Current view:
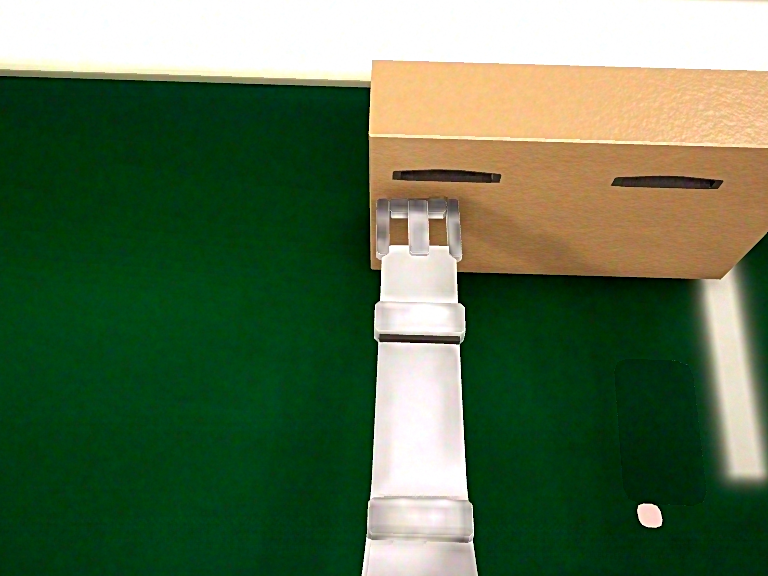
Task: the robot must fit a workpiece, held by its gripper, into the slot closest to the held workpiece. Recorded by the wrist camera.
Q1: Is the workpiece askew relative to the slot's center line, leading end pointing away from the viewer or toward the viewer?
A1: Away
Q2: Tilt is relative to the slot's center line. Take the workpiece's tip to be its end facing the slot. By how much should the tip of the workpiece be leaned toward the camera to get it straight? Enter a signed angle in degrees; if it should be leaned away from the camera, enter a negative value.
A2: 10°
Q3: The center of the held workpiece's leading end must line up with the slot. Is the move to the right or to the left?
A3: Right
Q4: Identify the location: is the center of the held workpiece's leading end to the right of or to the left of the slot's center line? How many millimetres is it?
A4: Left, 7.0 mm
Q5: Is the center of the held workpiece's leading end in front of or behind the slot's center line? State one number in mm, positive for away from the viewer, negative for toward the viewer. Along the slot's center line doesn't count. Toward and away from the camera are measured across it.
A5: +8.1
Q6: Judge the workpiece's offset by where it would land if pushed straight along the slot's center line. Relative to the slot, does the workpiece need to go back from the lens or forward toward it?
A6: Forward toward the lens, 8.1 mm.
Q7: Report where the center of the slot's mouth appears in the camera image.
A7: (446, 175)
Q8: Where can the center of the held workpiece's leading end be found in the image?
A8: (418, 198)
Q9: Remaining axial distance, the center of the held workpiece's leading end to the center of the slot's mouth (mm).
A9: 1.8 mm
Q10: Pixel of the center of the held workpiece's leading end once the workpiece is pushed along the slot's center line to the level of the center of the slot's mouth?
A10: (418, 192)
